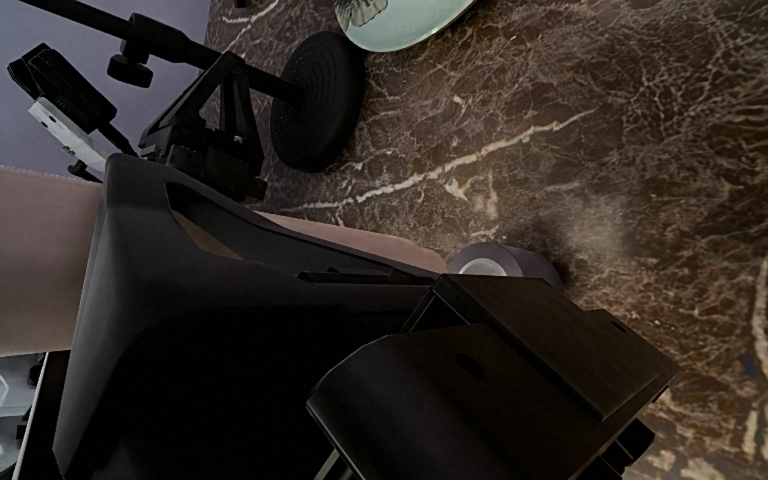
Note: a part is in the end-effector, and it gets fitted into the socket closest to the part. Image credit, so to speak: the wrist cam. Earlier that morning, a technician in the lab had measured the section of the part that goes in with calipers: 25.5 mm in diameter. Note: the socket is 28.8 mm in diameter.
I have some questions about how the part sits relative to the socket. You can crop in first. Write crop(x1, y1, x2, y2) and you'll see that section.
crop(330, 210, 530, 410)
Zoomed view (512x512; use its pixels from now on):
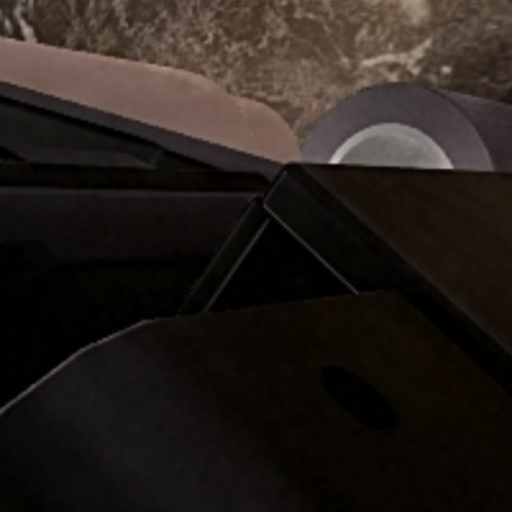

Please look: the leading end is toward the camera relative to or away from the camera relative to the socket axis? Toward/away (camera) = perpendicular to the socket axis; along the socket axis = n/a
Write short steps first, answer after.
Leading end at (239, 173), socket at (384, 212)
Gap along the axis ≈ 32.5 mm
Pushed straight in, it lands at (358, 188)
Its miss has a component of 28.4 px away from the camera
Scale that way ≈ 4.43 px/mm
Offset = 28.4 / 4.43 = 6.4 mm
=> Away

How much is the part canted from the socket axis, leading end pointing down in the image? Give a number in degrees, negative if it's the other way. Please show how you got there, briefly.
Leading end at (239, 173)
10 mm back along its center line: (207, 171)
If it were straight, that would be at (197, 167)
The difference has a component of 2.8 px down in the image
At about 6.17 px/mm, that's 2.8 / 6.17 = 0.5 mm
Its tail end leans asin(0.5 / 10) = 3° that way, so its leading end points up in the image
=> -3

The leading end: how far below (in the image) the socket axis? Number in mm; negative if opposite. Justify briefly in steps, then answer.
Leading end at (239, 173), socket at (384, 212)
Gap along the axis ≈ 32.5 mm
Pushed straight in, it lands at (358, 188)
Its miss has a component of 21.4 px up in the image
Scale that way ≈ 5.48 px/mm
Offset = 21.4 / 5.48 = 3.9 mm
=> -3.9

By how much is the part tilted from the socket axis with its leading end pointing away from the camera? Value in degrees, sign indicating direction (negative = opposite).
13

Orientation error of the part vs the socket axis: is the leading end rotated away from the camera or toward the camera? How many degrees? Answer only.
Away, 13°
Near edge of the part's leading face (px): (306, 179)
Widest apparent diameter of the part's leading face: 151 px
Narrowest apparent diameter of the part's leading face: 129 px
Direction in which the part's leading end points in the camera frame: [0.57, 0.08, 0.81]
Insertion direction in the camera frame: [0.73, 0.14, 0.67]
